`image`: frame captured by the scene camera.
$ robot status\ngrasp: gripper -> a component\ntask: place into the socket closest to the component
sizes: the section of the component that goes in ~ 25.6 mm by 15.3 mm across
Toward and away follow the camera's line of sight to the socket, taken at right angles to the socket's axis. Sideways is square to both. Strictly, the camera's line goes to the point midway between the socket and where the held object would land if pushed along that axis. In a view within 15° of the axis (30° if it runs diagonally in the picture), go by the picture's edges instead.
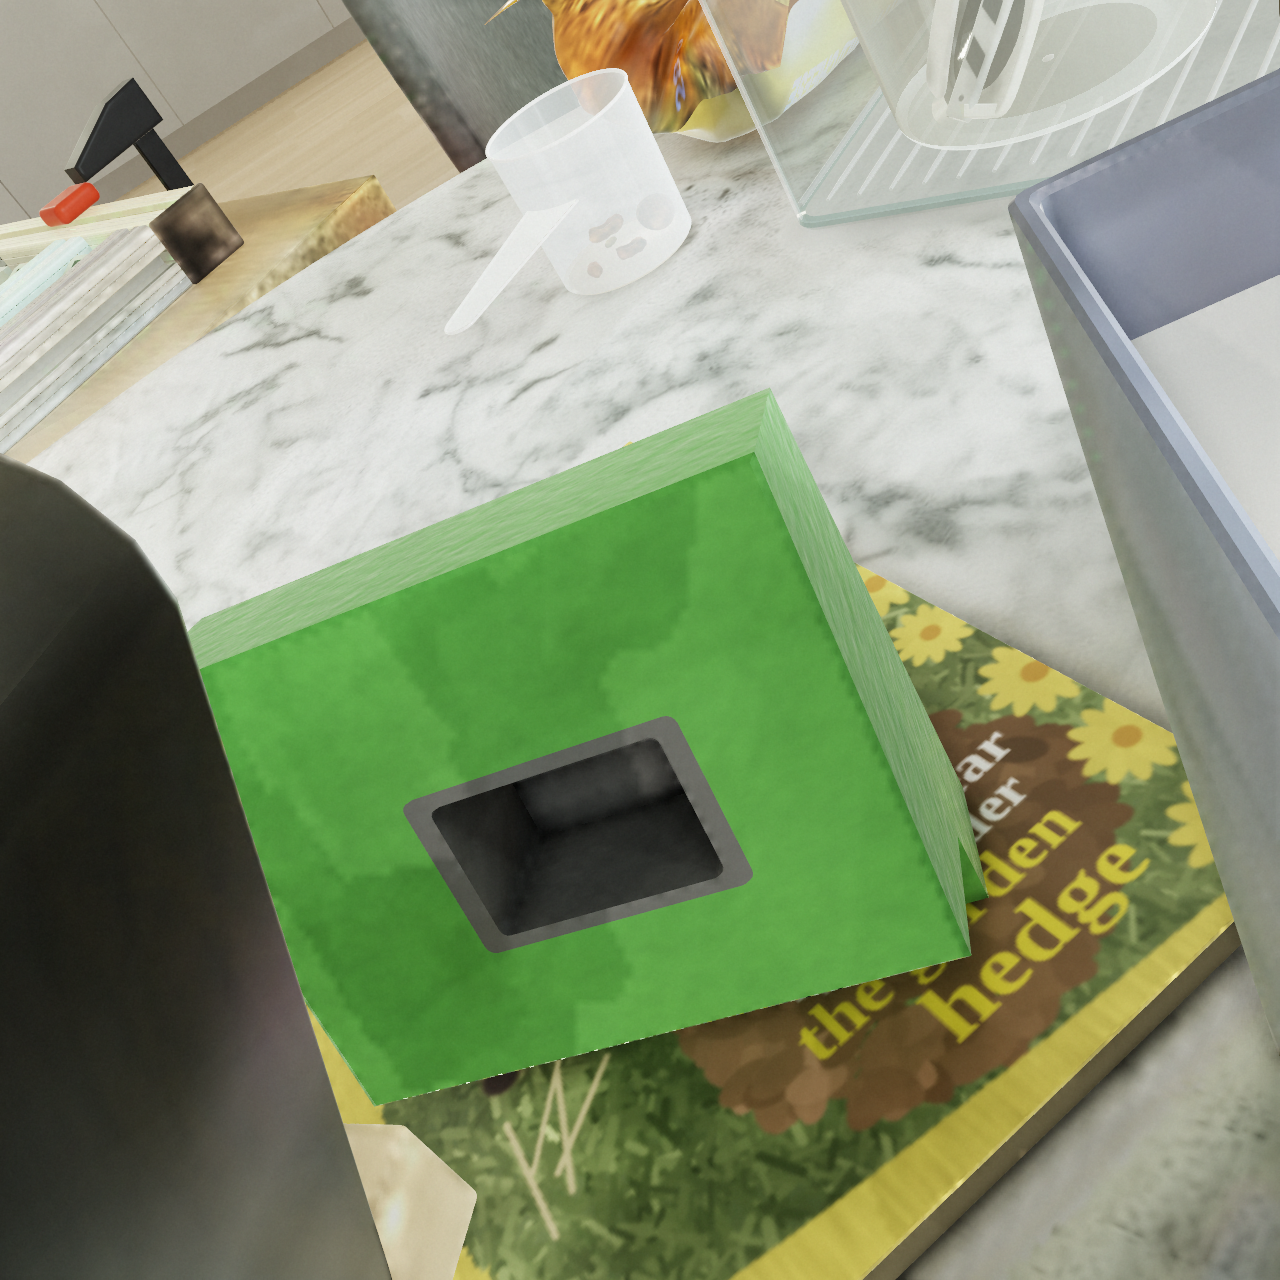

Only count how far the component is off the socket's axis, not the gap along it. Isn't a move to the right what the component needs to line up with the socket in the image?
Yes
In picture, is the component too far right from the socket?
No
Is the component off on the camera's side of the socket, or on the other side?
the other side
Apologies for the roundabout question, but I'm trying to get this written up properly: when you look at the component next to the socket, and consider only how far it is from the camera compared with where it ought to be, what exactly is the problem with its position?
It's too far from the camera
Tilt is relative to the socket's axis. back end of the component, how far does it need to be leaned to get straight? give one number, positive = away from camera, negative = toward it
-21°
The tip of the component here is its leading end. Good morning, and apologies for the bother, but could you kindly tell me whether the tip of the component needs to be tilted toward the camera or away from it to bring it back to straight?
Away
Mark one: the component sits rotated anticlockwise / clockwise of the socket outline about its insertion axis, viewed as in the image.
clockwise
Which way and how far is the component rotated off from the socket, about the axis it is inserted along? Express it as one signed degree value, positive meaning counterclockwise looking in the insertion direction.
-6°
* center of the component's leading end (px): (338, 1154)
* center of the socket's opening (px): (576, 842)
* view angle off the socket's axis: 36°
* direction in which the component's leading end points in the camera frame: [0.20, -0.72, 0.67]
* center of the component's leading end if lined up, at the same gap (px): (503, 1055)
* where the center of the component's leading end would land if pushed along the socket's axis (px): (439, 934)
